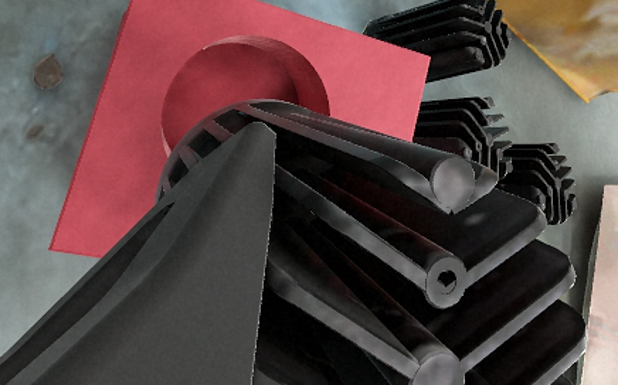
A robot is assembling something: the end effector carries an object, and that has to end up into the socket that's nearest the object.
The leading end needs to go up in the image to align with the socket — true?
Yes

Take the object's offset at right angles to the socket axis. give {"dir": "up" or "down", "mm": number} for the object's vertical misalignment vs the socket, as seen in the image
{"dir": "down", "mm": 16.8}

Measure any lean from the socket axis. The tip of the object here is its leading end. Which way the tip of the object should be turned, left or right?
It should be turned to the right.

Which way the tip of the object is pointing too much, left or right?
It points too much to the left.

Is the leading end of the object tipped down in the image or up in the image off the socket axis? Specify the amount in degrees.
0°

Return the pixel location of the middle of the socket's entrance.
(250, 119)

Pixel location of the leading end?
(260, 199)

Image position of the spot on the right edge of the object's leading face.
(351, 191)

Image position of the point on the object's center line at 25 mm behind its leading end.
(289, 229)

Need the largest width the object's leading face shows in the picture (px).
211 px

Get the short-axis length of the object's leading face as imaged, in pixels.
190 px

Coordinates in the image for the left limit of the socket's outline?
(160, 122)

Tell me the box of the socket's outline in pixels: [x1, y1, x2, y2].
[161, 34, 330, 205]

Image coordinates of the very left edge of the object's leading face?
(154, 208)

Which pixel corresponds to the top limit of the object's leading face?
(260, 98)

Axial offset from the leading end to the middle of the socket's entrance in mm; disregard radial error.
Unclear from nearly end-on: roughly 18 to 34 mm. A side view would settle it.

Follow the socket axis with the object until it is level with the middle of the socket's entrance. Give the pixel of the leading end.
(239, 174)

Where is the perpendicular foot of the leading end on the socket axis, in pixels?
(272, 129)
